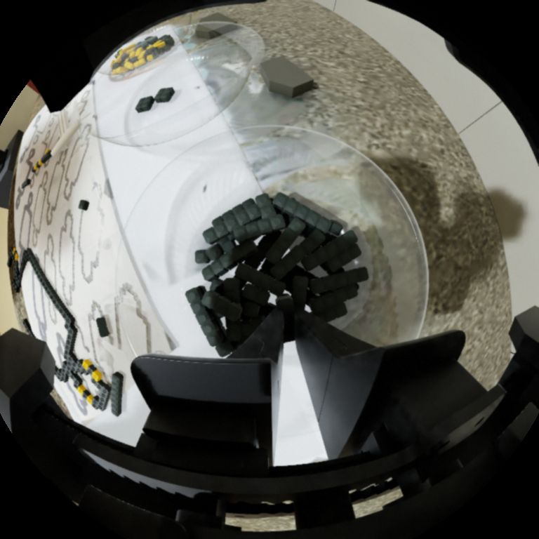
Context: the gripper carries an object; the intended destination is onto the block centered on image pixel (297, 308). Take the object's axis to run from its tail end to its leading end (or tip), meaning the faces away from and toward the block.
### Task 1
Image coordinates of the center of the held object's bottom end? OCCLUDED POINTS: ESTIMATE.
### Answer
[286, 316]

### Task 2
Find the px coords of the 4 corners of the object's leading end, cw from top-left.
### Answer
[274, 297], [290, 294], [298, 334], [282, 338]

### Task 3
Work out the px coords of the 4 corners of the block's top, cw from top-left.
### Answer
[294, 275], [309, 277], [300, 340], [286, 339]

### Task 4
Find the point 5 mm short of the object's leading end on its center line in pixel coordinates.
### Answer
[287, 319]

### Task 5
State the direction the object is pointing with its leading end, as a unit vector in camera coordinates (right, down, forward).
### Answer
[-0.03, -0.09, 1.00]

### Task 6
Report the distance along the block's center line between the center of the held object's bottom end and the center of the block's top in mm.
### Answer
Hard to tell from nearly end-on: probably 6 to 19 mm. A look from the side would settle it.

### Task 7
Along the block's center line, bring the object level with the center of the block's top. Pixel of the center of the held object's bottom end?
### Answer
[285, 313]

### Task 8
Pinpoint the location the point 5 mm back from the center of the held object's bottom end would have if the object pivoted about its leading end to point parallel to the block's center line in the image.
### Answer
[287, 319]

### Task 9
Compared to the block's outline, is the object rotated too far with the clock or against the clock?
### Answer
against

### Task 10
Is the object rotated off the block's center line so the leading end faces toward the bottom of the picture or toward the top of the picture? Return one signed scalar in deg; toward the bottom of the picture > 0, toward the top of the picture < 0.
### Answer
-5.9

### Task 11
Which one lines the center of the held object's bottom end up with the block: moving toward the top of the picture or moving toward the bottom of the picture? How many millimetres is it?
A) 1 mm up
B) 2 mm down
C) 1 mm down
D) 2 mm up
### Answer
D

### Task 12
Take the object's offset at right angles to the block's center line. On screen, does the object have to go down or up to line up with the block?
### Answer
Up
